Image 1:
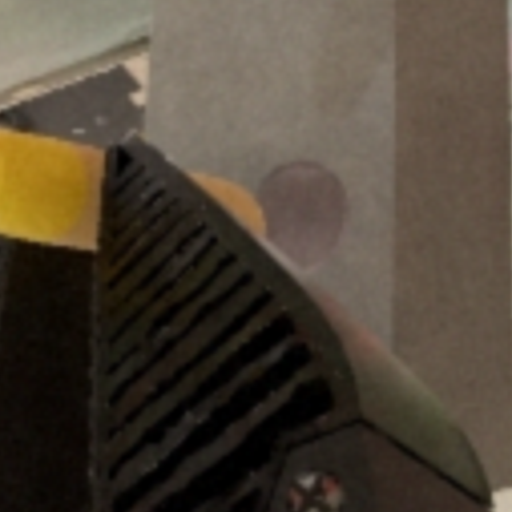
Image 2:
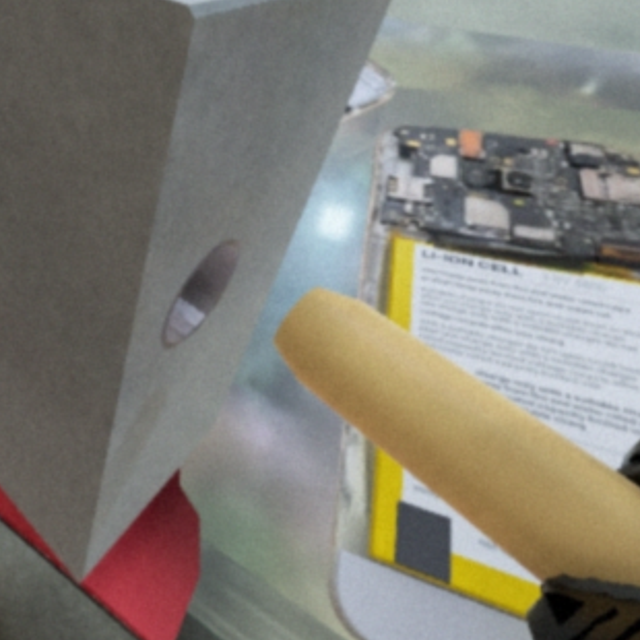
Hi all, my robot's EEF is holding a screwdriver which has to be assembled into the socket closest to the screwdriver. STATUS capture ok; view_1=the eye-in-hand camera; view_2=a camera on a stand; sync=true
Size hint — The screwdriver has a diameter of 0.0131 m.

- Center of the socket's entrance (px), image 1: [298, 217]
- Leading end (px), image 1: [235, 226]
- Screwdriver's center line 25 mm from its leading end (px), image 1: [153, 210]
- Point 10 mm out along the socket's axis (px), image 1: [265, 210]
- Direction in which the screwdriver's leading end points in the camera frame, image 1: [0.55, 0.24, 0.80]
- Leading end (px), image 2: [297, 316]
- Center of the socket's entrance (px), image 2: [202, 294]
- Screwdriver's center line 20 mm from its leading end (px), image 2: [451, 431]
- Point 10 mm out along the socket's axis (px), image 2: [262, 335]
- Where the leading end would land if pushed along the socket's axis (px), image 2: [221, 268]
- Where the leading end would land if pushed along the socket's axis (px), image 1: [277, 233]

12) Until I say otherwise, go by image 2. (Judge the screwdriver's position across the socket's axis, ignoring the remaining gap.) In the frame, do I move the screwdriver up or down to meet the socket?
down

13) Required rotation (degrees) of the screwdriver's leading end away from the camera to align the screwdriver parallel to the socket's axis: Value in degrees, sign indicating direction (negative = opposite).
-6

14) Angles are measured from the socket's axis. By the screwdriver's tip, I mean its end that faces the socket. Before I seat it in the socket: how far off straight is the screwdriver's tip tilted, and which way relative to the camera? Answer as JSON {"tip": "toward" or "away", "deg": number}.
{"tip": "away", "deg": 6}

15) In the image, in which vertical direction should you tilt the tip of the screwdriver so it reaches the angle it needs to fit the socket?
Down

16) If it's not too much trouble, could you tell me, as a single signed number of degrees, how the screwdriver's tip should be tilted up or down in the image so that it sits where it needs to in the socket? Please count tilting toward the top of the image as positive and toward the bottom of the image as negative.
-5°

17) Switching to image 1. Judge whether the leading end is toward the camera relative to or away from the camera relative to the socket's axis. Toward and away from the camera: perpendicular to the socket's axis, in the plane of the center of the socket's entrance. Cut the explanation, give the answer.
Away

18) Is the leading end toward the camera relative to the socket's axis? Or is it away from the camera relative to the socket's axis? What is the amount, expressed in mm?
3.5 mm away
